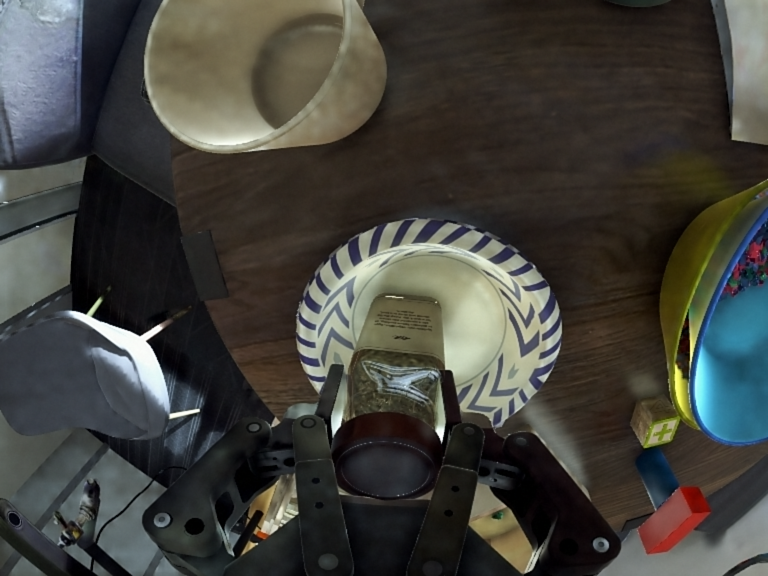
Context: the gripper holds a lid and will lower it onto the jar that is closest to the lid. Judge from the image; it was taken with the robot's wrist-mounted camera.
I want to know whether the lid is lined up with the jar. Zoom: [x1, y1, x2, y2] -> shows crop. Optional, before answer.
[280, 320, 470, 510]
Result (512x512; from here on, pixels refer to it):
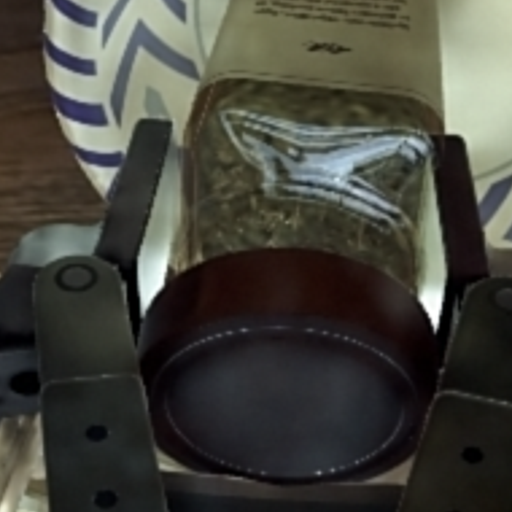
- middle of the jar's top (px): [290, 320]
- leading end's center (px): [287, 348]
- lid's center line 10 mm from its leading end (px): [284, 402]
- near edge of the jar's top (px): [304, 229]
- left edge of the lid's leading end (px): [139, 331]
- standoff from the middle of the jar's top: 6.2 mm
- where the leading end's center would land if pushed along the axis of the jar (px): [292, 318]
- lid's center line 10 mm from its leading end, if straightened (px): [279, 399]
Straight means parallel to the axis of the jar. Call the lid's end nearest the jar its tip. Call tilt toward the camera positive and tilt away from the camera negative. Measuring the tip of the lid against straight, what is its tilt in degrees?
+2°
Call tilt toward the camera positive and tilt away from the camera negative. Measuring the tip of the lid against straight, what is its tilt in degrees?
+2°
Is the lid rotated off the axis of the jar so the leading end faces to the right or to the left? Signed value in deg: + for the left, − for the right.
4
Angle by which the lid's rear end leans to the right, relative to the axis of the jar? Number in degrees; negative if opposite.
4
